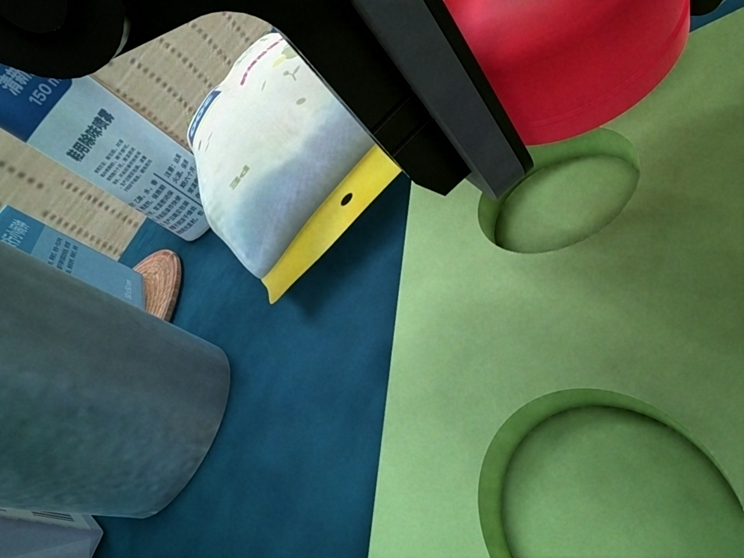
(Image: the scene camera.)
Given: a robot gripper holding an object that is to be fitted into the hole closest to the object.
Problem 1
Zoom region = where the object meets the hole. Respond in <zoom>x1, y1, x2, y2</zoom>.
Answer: <zoom>314, 0, 744, 430</zoom>
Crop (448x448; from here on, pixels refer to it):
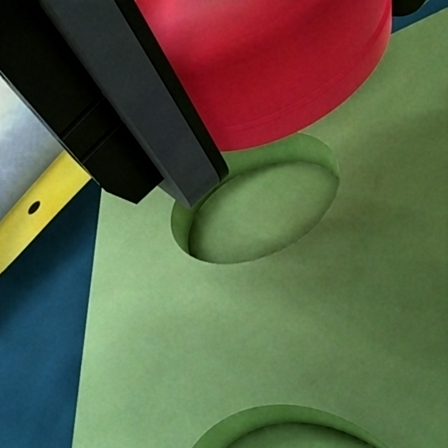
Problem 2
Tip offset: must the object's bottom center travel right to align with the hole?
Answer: No
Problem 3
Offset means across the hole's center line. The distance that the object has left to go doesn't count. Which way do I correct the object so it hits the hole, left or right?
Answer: left
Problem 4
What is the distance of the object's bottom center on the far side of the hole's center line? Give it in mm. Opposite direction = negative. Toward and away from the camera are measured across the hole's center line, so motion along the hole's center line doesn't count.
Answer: -3.8
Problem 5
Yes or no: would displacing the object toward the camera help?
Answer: No
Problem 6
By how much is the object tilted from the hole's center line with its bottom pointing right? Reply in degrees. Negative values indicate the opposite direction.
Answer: -4
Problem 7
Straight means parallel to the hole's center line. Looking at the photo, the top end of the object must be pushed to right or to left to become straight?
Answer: left
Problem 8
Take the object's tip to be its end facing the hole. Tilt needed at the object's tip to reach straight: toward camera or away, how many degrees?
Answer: Toward, 6°
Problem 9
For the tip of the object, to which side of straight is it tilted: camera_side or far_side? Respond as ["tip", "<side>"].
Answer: ["tip", "far_side"]
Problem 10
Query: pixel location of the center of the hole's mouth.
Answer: (245, 195)
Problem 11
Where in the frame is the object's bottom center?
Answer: (258, 66)
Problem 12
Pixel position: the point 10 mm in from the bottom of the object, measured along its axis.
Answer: (241, 4)
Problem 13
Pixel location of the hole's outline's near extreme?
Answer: (269, 254)
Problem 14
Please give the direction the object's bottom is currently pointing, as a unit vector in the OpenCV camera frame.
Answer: [0.56, 0.42, 0.72]
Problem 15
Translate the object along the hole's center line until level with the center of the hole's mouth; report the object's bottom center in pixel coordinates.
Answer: (305, 182)
